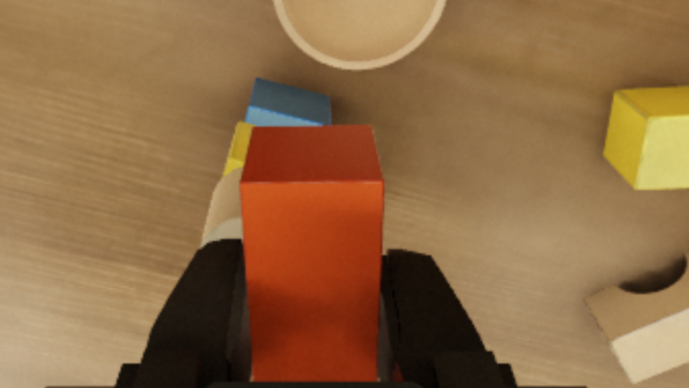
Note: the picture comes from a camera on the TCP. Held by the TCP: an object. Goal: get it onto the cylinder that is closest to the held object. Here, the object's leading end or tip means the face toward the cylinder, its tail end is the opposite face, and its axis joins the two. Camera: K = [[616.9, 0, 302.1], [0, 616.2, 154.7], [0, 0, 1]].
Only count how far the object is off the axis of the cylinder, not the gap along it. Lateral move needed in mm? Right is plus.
-15.7 mm

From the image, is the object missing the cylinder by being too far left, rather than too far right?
No

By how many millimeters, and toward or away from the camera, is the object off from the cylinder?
12.1 mm toward the camera.

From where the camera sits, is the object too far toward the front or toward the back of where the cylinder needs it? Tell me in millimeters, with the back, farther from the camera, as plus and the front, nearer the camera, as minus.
-12.1 mm
